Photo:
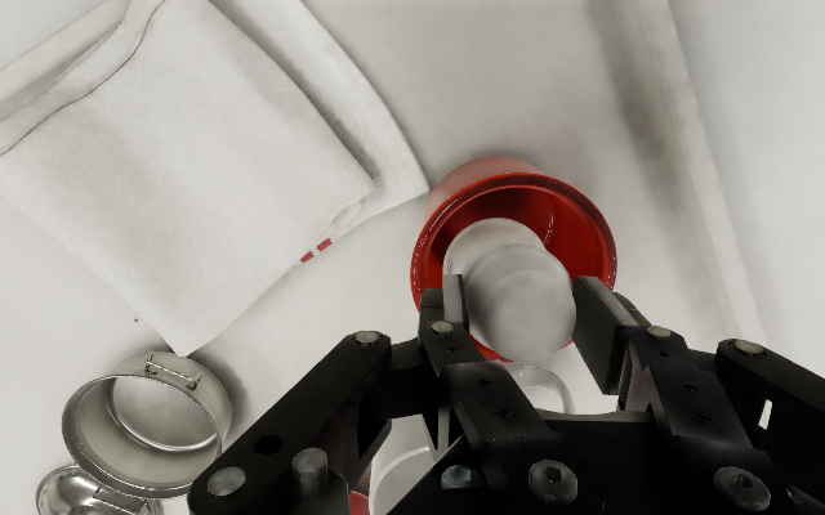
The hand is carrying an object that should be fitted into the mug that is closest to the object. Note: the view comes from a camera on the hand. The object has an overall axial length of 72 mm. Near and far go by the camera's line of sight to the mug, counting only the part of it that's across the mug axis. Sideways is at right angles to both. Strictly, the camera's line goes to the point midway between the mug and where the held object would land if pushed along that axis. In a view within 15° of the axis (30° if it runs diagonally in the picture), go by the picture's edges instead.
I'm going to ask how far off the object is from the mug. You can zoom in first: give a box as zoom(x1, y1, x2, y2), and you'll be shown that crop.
zoom(290, 0, 740, 450)
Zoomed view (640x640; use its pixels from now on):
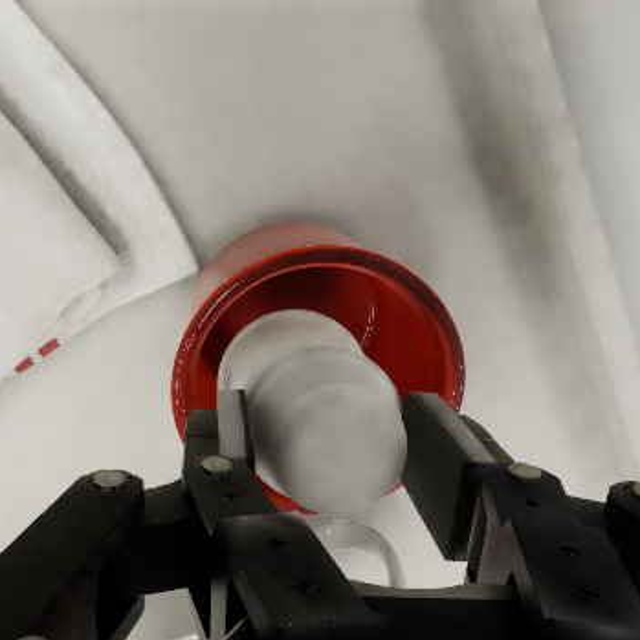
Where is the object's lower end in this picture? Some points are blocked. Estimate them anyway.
(292, 383)
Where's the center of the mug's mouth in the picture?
(315, 392)
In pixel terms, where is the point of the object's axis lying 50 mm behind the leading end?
(322, 427)
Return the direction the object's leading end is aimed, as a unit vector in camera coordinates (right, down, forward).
[0.02, -0.18, 0.98]
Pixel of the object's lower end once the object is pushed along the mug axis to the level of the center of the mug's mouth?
(290, 377)
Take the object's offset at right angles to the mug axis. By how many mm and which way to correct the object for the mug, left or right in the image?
5.7 mm right
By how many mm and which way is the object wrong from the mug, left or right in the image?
5.7 mm left
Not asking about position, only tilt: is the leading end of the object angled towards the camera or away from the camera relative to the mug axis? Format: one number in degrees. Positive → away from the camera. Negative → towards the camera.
11
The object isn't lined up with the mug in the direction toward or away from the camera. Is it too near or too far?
Too near
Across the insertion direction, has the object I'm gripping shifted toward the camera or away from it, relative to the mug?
It has shifted toward the camera.
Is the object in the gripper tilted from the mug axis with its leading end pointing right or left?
left
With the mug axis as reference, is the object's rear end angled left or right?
right
